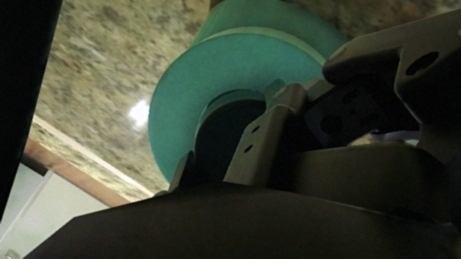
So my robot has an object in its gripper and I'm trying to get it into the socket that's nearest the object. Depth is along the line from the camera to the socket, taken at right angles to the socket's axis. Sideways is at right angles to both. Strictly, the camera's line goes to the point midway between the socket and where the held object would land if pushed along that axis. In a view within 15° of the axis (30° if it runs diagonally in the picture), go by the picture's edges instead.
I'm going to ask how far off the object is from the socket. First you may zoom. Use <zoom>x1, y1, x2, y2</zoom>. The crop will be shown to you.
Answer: <zoom>190, 50, 370, 230</zoom>
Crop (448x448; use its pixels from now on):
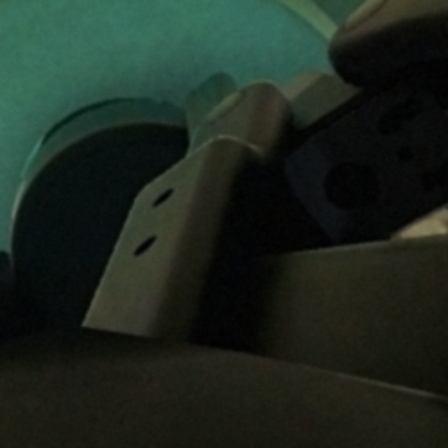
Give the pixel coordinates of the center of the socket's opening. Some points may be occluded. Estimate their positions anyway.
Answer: [136, 216]
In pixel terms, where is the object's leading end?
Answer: [139, 221]
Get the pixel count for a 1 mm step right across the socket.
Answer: 5.9
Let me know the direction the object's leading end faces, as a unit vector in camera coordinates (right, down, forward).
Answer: [-0.02, -0.35, 0.94]
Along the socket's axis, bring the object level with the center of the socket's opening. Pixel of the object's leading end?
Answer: [146, 203]
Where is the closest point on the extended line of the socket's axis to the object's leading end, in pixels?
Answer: [129, 234]
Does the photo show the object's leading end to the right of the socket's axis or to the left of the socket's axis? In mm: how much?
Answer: right, 0.6 mm
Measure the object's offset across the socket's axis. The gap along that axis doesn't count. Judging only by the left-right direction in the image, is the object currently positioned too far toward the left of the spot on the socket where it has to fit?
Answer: No
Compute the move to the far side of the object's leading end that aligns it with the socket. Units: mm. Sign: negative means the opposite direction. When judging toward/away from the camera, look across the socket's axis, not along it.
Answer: 2.9
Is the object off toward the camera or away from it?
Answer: toward
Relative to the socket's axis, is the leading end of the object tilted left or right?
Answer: left
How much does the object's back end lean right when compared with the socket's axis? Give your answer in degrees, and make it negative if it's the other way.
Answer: 11
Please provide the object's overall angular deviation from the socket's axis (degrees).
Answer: 12 deg
